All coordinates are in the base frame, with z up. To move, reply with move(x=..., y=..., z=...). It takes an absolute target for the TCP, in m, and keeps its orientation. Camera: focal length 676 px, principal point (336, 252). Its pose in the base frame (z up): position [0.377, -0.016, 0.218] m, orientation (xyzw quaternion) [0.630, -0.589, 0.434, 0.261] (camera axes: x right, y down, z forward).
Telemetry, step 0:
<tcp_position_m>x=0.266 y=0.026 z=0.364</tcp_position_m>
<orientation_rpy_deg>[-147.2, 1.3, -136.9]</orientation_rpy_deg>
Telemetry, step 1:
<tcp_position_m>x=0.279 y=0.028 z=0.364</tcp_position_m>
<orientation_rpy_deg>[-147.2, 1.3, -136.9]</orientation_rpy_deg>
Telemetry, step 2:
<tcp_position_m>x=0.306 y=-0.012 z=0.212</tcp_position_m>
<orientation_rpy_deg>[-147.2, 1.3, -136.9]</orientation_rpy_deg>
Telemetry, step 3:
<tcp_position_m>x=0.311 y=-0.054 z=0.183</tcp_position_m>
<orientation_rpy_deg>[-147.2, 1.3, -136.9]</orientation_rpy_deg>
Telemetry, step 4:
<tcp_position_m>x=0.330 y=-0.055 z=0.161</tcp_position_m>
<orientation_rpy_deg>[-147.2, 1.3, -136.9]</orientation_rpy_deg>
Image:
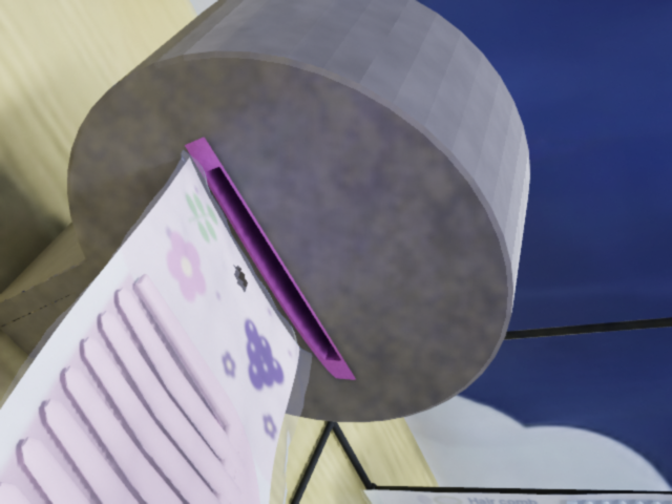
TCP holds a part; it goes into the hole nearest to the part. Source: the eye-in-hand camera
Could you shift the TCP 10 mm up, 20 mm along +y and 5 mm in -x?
move(x=0.325, y=-0.035, z=0.171)
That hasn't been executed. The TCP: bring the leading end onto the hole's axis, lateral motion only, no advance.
move(x=0.324, y=-0.062, z=0.162)
